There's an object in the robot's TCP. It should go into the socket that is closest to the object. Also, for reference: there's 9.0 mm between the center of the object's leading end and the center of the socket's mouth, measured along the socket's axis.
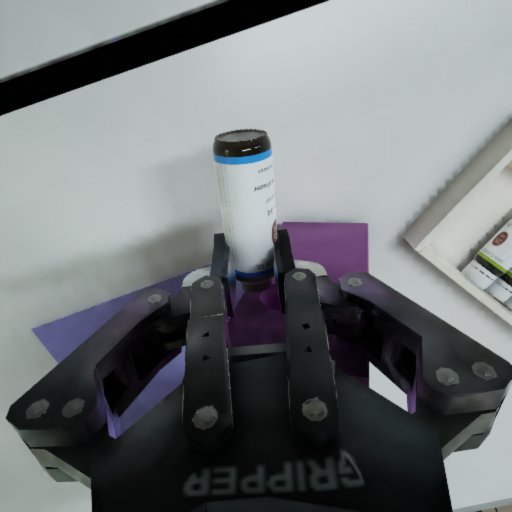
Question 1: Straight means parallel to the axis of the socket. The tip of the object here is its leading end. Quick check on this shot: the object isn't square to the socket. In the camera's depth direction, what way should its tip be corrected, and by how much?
Toward the camera, 5.6°
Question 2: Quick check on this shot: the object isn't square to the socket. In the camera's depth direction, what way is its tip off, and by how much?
Away from the camera, 5.6°
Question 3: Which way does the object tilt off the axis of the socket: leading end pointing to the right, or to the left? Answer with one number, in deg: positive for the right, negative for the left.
0.0
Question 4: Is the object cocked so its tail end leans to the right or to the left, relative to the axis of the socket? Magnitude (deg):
0.0 degrees
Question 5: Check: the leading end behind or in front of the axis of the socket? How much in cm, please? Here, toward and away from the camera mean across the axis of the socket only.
In front, 0.1 cm
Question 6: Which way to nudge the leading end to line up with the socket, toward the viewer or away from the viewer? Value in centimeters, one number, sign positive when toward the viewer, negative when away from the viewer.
-0.1
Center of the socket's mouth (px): [288, 295]
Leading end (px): [255, 282]
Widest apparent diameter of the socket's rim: 57 px
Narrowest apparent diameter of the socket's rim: 30 px
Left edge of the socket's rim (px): [260, 297]
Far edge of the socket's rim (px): [286, 281]
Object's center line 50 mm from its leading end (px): [246, 186]
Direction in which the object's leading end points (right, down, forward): [0.08, 0.85, 0.52]
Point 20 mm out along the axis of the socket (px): [286, 259]
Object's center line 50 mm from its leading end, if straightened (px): [246, 183]
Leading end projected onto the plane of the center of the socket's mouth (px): [257, 298]
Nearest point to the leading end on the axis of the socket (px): [287, 279]
